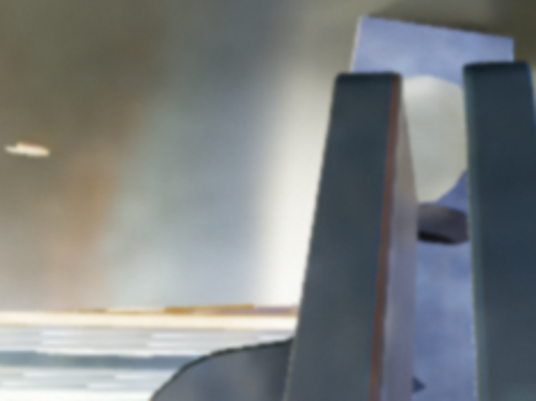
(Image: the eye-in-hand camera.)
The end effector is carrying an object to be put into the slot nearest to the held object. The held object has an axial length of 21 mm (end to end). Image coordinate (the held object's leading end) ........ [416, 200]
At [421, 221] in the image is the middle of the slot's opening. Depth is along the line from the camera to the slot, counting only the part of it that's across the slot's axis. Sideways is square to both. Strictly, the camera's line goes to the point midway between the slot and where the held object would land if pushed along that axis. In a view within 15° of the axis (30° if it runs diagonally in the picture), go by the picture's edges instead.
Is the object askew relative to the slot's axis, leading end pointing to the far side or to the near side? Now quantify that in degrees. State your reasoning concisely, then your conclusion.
Leading end at [416, 200]
20 mm back along its center line: [427, 82]
If it were straight, that would be at [439, 134]
The difference has a component of 48.3 px to the far side
At about 9.05 px/mm, that's 48.3 / 9.05 = 5.3 mm
Its rear end leans asin(5.3 / 20) = 15° that way, so its leading end points to the near side
Final answer: 15 degrees to the near side
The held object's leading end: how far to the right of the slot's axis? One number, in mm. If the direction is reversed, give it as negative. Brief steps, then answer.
Leading end at [416, 200], slot at [421, 221]
Gap along the axis ≈ 7.7 mm
Pushed straight in, it lands at [409, 219]
Its miss has a component of 11.8 px left
Scale that way ≈ 7.78 px/mm
Offset = 11.8 / 7.78 = 1.5 mm
Final answer: -1.5
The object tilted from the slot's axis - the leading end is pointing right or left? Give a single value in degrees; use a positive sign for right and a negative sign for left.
9
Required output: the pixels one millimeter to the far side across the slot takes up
7.6
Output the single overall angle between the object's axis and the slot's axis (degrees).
18
